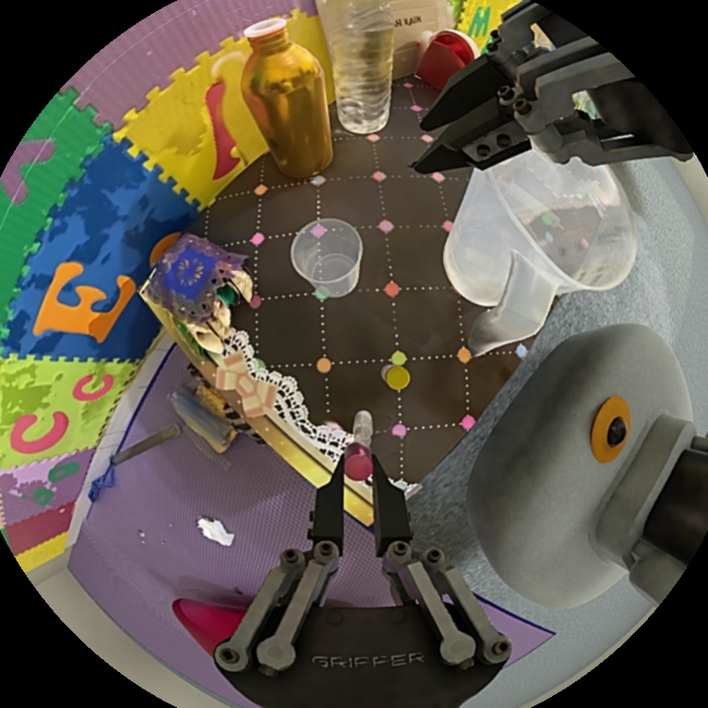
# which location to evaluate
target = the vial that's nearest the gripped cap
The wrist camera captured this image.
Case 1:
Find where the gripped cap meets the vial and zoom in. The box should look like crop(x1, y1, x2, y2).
crop(310, 410, 410, 510)
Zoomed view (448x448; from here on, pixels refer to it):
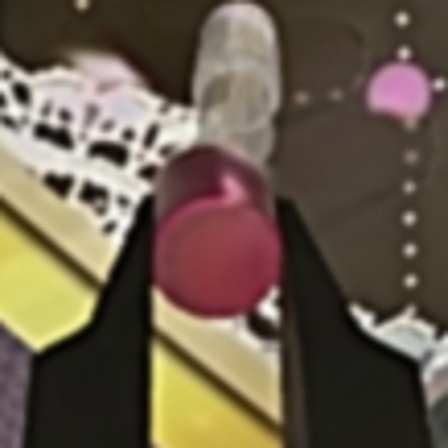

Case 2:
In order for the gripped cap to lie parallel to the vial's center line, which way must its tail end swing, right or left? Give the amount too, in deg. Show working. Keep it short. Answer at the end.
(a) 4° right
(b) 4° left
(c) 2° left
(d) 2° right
Leading end at (209, 199)
20 mm back along its center line: (216, 251)
If it were straight, that would be at (204, 252)
The difference has a component of 11.6 px right
At about 8.04 px/mm, that's 11.6 / 8.04 = 1.4 mm
Its tail end leans asin(1.4 / 20) = 4° that way, so its leading end points left
So: b

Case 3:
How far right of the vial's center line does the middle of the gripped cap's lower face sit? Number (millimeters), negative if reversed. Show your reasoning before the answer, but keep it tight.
Leading end at (209, 199), vial at (235, 136)
Gap along the axis ≈ 29.6 mm
Pushed straight on, it lands at (214, 139)
Its miss has a component of 20.2 px left
Scale that way ≈ 6.11 px/mm
Offset = 20.2 / 6.11 = 3.3 mm
So: -3.3
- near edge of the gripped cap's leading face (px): (212, 142)
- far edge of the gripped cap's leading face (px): (205, 254)
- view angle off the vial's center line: 17°
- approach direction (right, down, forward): [0.04, 0.03, 1.00]
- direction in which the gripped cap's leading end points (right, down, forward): [-0.03, 0.03, 1.00]
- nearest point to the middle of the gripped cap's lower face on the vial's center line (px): (233, 196)
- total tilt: 4°
